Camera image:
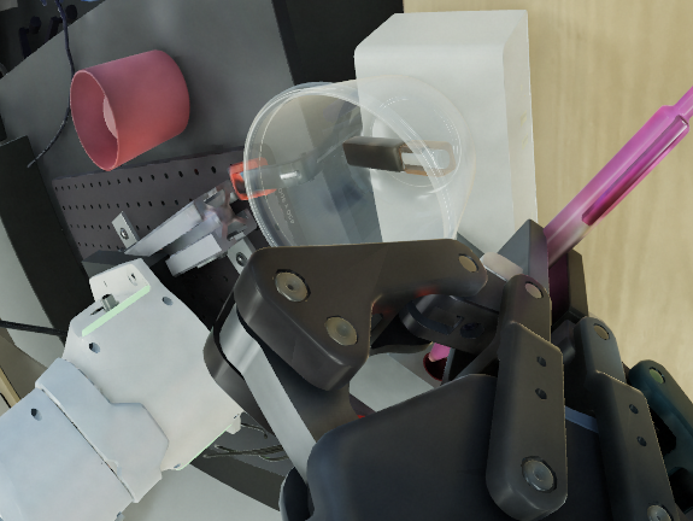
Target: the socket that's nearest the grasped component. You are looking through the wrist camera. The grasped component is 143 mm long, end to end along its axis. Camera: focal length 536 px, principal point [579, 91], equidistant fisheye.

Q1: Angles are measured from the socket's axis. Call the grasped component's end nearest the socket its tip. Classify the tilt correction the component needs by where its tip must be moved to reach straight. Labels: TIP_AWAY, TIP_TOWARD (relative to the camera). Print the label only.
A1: TIP_AWAY

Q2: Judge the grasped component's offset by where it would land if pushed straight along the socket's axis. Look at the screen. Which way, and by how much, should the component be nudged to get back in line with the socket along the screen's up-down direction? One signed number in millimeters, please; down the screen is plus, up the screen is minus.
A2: +4.0 mm

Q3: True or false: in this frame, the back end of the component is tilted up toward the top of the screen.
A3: True

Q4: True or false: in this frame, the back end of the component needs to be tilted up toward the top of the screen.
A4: False

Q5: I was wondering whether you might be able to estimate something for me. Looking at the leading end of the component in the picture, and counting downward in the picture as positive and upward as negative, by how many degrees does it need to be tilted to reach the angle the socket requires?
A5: -2°

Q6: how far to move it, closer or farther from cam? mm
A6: farther, 3.2 mm
